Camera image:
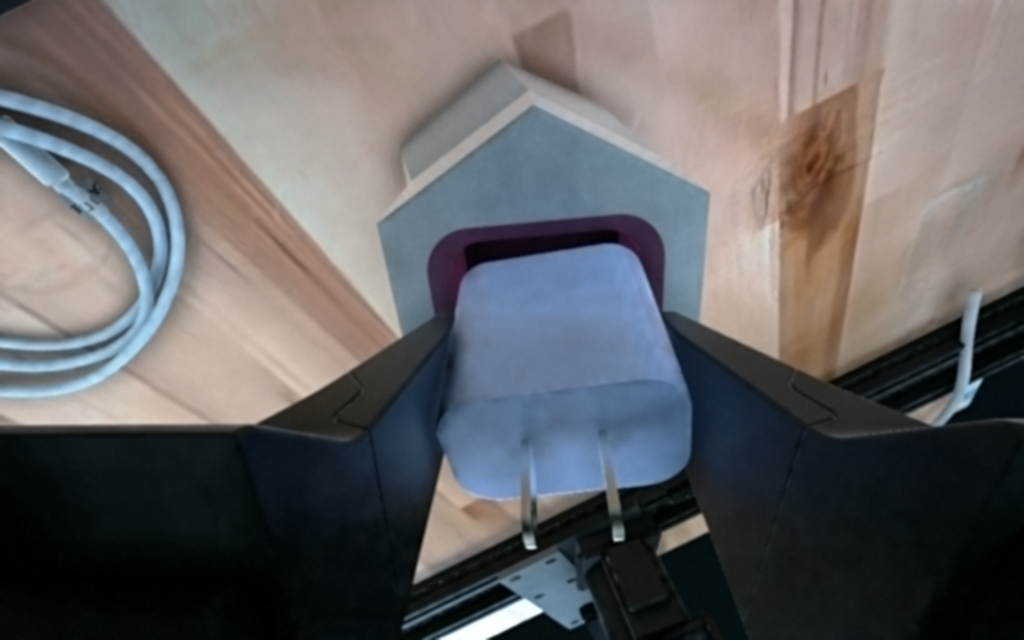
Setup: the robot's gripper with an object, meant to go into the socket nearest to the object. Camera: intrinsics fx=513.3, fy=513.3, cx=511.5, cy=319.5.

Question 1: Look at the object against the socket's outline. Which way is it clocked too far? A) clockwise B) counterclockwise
B
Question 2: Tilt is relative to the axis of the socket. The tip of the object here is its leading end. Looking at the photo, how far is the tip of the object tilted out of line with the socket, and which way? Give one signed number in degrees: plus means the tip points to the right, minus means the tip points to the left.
2°
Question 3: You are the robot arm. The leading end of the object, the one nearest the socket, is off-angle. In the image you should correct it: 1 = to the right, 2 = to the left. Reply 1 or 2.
2
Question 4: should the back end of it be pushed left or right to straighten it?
right
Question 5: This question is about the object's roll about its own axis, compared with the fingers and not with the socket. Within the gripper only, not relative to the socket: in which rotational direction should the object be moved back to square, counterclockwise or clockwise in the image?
Clockwise
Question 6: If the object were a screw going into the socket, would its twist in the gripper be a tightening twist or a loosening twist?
It would be a loosening twist of 10 degrees.
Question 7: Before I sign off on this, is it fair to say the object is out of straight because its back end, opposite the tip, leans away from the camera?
Yes
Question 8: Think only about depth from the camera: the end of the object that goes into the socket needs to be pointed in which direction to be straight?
Away from the camera
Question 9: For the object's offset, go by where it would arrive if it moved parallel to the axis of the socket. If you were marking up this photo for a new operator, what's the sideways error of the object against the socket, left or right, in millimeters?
Right, 1 mm
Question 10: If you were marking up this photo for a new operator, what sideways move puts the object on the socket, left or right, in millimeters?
Left, 1 mm
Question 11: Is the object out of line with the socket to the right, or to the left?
right
